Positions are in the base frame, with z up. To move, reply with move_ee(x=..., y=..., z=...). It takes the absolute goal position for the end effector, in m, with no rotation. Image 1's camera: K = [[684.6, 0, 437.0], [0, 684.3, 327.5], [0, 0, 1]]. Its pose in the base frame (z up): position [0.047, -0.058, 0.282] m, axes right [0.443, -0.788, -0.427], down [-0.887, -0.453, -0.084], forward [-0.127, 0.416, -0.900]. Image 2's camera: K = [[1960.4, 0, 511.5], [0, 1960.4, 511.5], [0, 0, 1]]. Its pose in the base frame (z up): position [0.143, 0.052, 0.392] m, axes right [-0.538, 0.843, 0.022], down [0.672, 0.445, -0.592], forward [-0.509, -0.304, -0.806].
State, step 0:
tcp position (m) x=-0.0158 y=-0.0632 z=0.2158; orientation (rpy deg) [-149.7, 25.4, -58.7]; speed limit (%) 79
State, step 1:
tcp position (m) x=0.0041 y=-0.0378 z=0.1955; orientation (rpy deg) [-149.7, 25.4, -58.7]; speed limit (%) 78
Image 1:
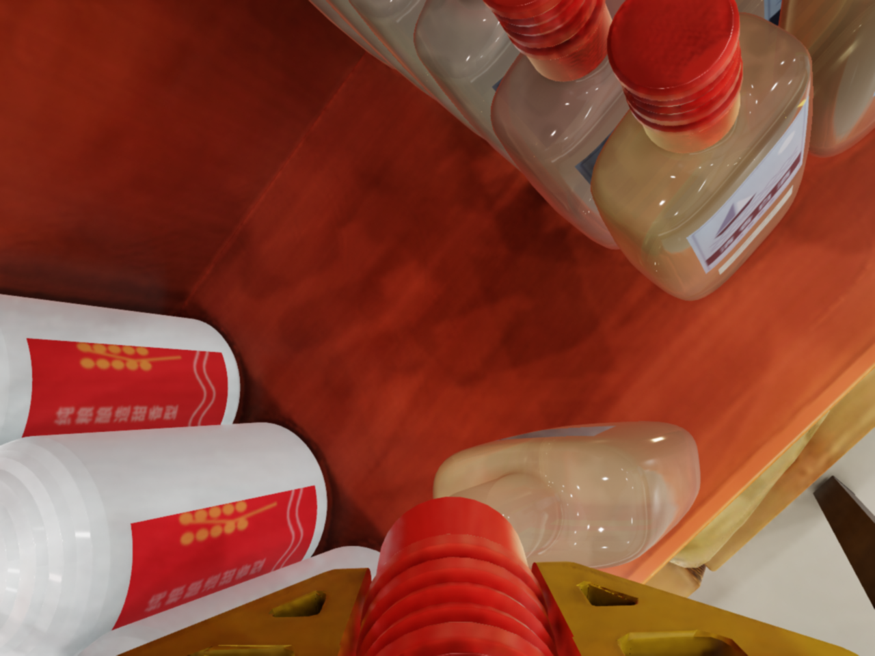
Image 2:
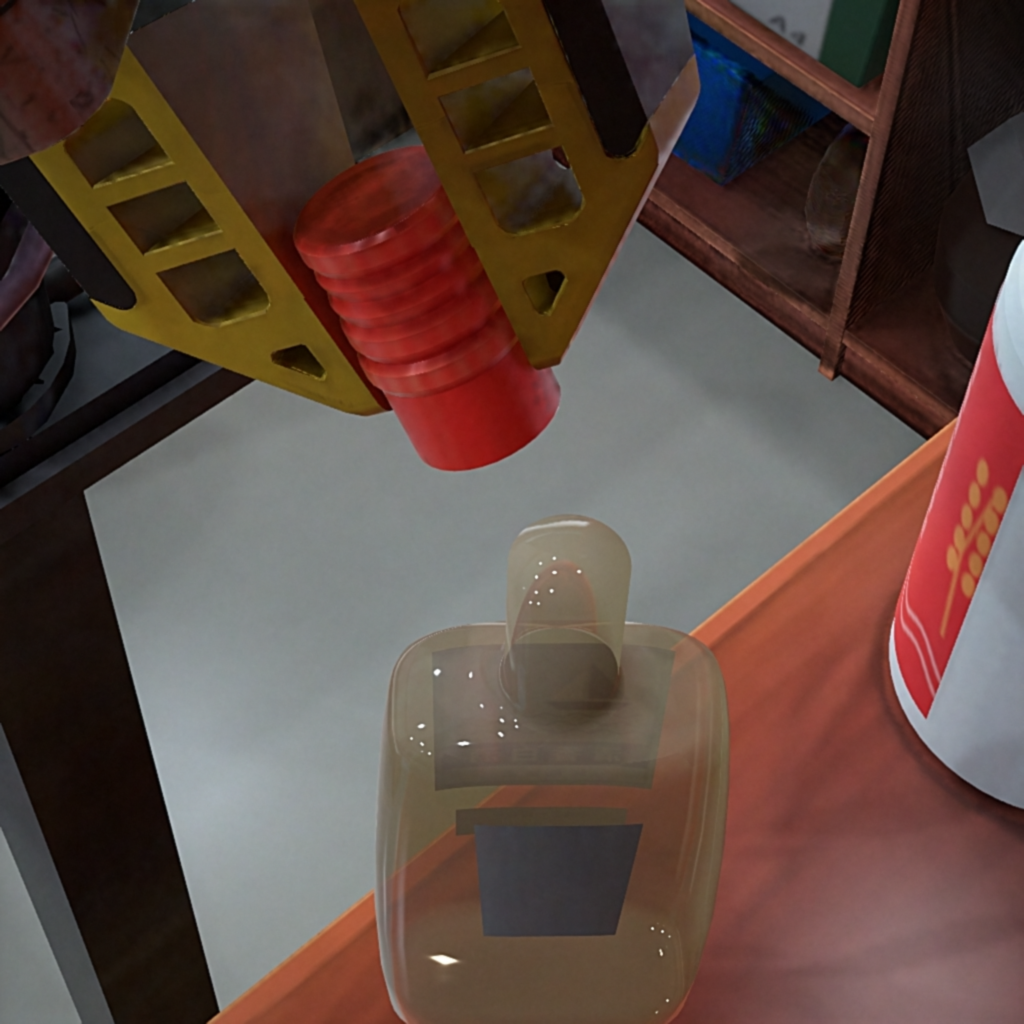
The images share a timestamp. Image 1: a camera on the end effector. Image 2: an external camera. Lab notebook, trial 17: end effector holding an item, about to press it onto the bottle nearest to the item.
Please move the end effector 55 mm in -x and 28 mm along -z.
move_ee(x=-0.0509, y=-0.0378, z=0.1675)
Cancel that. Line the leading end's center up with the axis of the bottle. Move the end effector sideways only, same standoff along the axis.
move_ee(x=-0.0055, y=-0.0293, z=0.1955)
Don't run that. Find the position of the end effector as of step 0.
x=-0.0158 y=-0.0632 z=0.2158
